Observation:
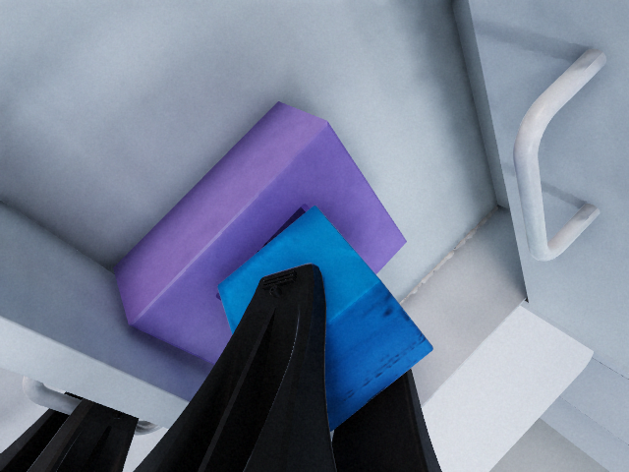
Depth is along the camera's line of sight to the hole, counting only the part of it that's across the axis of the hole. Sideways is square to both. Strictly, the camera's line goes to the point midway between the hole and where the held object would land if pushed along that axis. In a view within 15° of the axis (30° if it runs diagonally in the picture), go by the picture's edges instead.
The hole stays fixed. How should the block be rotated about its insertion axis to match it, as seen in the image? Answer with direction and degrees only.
counterclockwise 2 degrees
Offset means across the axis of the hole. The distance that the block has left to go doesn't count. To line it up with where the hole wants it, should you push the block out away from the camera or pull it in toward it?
Push out
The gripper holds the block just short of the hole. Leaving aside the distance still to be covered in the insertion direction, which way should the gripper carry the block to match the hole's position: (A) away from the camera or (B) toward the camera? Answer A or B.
A
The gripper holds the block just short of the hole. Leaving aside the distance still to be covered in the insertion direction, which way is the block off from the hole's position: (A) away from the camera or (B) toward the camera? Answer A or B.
B
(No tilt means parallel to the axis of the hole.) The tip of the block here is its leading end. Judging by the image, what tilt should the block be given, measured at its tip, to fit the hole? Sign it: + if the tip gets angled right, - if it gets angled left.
-9°
